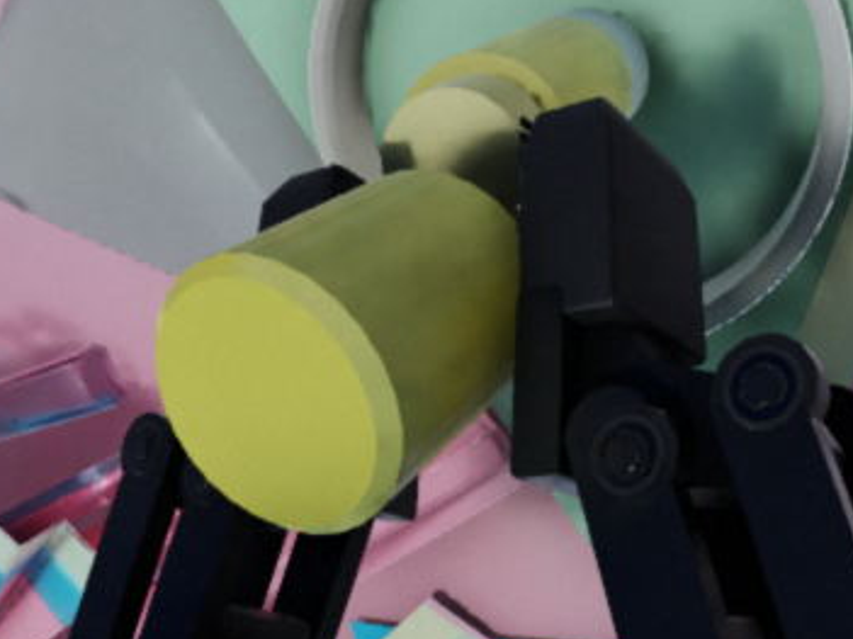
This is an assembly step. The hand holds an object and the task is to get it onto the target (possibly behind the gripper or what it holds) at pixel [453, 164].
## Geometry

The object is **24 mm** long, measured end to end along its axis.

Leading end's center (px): x=433, y=288
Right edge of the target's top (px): x=529, y=171
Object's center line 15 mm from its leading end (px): x=333, y=356
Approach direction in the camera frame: [0.31, -0.20, 0.93]
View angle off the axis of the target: 24°
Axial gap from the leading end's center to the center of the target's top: 22 mm
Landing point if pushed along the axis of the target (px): x=506, y=216
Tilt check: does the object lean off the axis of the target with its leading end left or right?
Right
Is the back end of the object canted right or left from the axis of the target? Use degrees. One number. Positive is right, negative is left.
-9
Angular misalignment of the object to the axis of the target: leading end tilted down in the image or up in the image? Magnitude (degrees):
Up, 1°
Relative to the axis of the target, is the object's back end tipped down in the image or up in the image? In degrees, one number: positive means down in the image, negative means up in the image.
+1
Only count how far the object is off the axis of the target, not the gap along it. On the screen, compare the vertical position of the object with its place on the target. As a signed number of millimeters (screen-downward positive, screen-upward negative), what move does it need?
-5 mm
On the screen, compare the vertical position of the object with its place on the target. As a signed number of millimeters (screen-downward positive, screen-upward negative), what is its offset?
+5 mm
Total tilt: 9°
